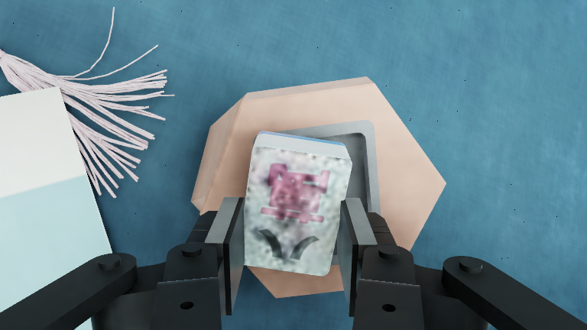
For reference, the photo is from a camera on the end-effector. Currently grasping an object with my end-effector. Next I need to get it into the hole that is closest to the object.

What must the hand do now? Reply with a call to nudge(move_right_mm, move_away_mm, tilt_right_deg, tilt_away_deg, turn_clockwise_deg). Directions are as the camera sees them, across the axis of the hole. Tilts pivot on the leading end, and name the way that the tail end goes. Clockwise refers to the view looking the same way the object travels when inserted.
nudge(10.5, 5.5, 0, 1, -17)
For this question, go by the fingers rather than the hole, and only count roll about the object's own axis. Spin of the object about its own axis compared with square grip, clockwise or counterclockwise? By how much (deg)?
9° clockwise
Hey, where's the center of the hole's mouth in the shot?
(321, 199)
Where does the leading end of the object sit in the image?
(293, 191)
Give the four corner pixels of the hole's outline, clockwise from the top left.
(262, 144), (365, 131), (376, 250), (281, 261)
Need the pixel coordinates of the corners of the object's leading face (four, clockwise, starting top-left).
(258, 128), (347, 142), (325, 250), (242, 237)
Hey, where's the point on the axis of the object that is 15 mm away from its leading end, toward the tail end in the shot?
(292, 207)
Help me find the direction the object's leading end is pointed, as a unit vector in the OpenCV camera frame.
[0.01, -0.29, 0.96]
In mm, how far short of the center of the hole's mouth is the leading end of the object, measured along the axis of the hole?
4.5 mm
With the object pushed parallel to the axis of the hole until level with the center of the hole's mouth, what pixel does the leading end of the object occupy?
(293, 187)
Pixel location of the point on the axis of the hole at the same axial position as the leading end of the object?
(322, 204)
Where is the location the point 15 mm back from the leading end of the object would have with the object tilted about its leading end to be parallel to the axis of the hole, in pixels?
(292, 207)
